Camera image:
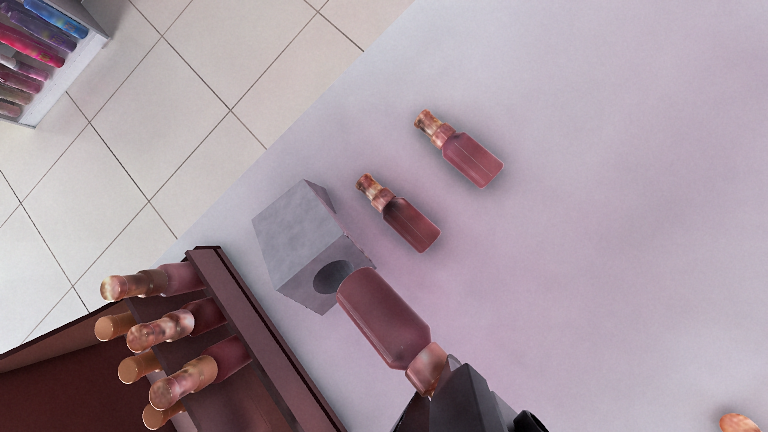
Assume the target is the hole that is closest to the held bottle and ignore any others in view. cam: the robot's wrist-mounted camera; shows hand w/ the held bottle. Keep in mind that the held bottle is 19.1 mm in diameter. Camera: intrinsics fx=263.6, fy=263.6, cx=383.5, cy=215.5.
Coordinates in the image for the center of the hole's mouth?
(334, 277)

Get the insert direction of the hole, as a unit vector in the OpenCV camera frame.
[-0.52, -0.50, 0.70]

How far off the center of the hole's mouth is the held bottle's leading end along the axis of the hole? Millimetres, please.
16.0 mm

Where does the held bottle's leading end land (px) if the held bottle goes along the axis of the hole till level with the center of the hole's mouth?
(337, 258)

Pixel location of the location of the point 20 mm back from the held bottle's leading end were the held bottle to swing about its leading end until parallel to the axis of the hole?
(379, 321)

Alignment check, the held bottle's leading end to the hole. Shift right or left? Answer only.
Left

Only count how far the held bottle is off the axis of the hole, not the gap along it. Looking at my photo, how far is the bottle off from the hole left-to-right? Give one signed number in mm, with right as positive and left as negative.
+5.8 mm

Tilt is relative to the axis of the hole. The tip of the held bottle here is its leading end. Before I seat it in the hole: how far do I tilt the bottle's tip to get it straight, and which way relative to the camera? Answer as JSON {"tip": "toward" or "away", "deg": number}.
{"tip": "away", "deg": 12}

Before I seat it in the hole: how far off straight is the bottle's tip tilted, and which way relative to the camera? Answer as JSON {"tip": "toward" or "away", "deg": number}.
{"tip": "toward", "deg": 12}

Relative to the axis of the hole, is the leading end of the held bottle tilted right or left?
Left

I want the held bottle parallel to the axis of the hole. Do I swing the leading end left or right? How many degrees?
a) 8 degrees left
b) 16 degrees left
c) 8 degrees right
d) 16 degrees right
c

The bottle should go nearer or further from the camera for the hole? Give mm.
Further, 9.7 mm.

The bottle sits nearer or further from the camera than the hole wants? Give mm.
Nearer, 9.7 mm.
